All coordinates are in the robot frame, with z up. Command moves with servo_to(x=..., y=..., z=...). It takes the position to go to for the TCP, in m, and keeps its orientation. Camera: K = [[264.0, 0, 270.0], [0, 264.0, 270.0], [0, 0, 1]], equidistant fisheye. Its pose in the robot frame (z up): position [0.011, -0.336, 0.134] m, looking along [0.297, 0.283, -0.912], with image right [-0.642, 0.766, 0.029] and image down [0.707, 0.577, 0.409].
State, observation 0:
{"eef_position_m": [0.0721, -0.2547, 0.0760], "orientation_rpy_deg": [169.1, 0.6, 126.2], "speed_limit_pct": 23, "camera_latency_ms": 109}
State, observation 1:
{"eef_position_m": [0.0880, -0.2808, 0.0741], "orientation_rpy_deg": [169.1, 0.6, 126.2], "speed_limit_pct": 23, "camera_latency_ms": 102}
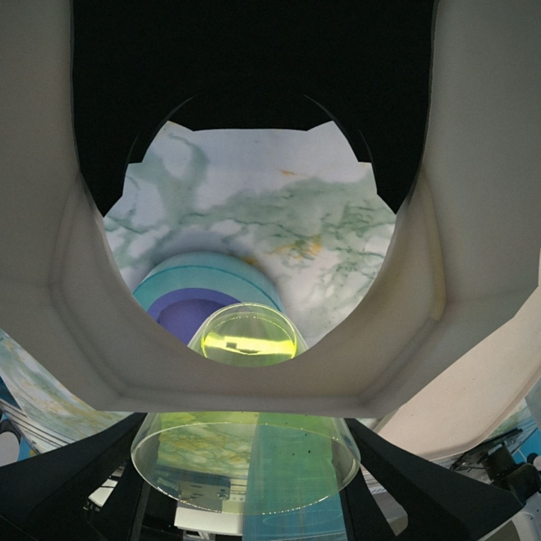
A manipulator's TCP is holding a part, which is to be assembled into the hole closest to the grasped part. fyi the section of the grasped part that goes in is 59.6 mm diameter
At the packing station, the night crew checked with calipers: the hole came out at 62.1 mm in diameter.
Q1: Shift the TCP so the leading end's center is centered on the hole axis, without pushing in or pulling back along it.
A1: servo_to(x=0.1077, y=-0.2988, z=0.0741)

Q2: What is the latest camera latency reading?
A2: 102 ms

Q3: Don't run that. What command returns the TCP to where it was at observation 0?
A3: servo_to(x=0.0721, y=-0.2547, z=0.0760)
